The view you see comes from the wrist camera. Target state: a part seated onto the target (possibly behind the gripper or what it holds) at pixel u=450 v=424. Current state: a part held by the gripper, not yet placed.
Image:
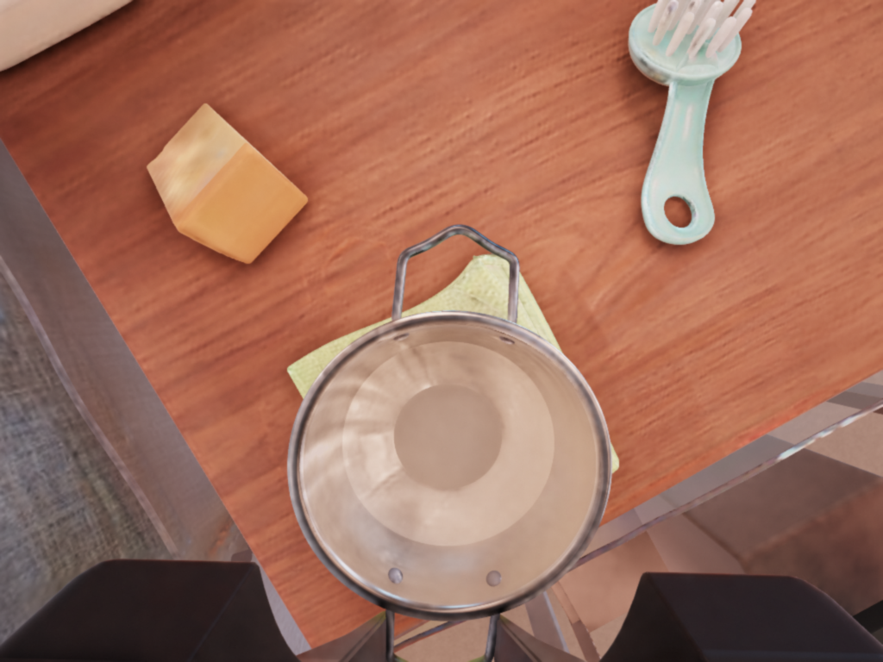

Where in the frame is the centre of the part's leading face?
[448, 436]
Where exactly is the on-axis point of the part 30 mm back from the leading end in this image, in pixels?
[451, 474]
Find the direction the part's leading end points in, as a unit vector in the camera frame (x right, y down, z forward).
[-0.01, -0.11, 0.99]
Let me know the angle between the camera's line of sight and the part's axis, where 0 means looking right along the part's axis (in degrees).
22 deg
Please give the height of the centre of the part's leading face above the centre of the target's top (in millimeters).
12.7 mm
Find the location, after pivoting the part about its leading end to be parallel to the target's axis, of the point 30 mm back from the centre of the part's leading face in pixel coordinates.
[451, 468]
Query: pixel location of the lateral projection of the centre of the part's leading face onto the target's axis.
[451, 434]
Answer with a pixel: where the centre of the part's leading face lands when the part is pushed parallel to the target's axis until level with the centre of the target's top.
[448, 426]
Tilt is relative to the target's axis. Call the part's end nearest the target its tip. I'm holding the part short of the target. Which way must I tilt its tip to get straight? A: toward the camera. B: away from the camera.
B
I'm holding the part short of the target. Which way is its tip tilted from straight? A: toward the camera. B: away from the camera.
A
